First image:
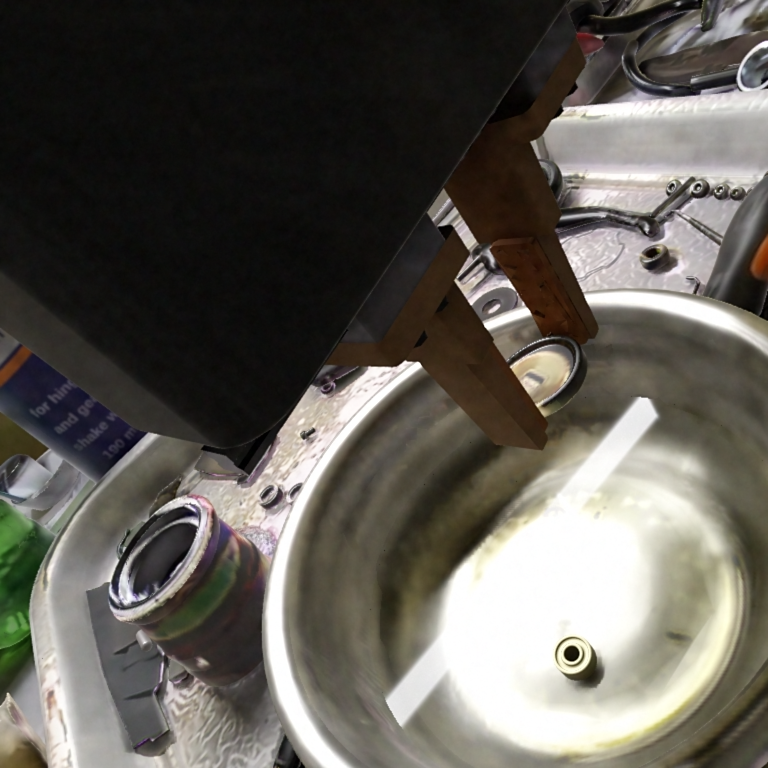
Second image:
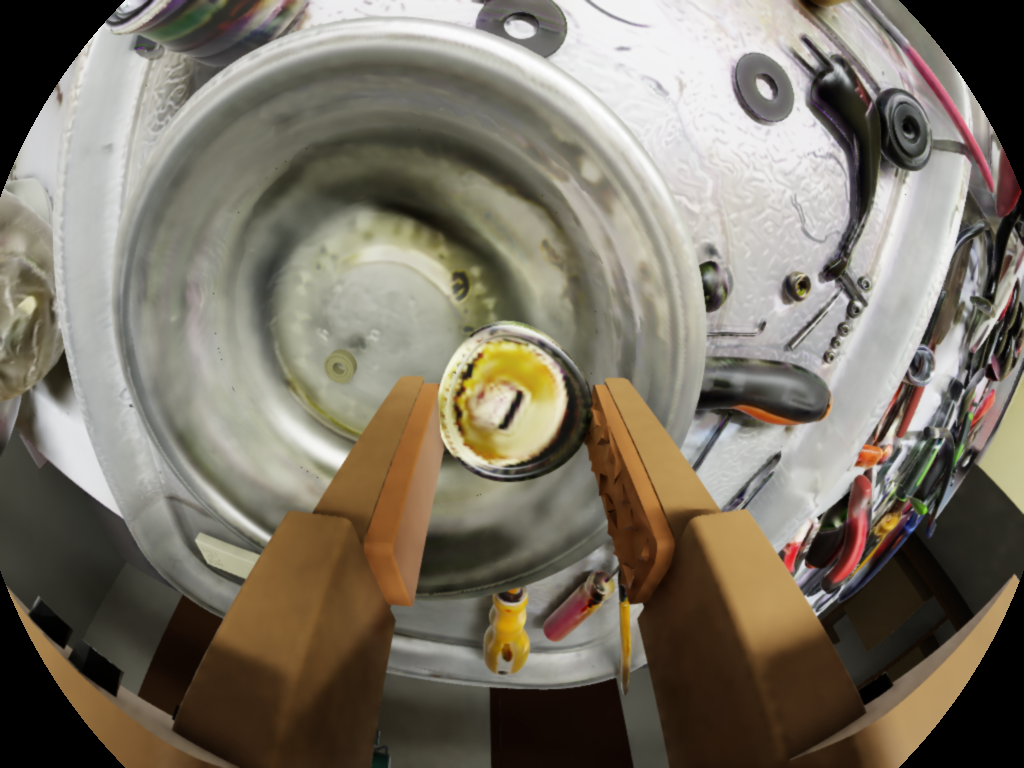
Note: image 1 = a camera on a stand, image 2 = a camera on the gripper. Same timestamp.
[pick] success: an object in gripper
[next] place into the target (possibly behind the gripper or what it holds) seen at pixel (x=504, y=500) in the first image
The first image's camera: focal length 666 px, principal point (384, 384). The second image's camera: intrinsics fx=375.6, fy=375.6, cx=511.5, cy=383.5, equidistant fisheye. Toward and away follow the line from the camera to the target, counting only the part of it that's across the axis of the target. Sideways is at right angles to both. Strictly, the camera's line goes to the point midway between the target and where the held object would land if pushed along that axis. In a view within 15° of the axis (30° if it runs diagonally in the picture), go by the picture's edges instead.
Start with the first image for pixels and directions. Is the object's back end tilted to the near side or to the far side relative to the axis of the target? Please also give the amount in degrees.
6 degrees to the far side
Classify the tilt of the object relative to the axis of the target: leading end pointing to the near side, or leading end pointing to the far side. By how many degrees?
6 degrees to the near side
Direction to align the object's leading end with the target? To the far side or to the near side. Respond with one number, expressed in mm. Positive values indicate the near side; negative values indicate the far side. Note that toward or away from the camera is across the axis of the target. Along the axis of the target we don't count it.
23.3
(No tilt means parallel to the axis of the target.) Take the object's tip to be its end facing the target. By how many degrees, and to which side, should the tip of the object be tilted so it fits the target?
6° to the left
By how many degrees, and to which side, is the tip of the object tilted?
6° to the right
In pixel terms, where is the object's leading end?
(538, 385)
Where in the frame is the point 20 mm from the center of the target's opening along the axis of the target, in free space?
(465, 449)
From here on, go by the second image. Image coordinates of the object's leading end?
(509, 400)
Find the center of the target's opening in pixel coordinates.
(344, 409)
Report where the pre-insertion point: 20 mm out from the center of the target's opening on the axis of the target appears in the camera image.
(304, 477)
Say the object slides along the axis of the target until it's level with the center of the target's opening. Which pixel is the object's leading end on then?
(509, 390)
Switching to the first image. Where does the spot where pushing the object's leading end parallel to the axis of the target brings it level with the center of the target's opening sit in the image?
(543, 394)
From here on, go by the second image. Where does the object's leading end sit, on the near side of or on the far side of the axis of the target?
Near side
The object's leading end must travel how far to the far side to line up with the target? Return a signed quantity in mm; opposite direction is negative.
15.4
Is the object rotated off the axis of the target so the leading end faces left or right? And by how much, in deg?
4 degrees right
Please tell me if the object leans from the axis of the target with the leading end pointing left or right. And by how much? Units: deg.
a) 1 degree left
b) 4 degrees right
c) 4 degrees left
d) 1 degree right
b
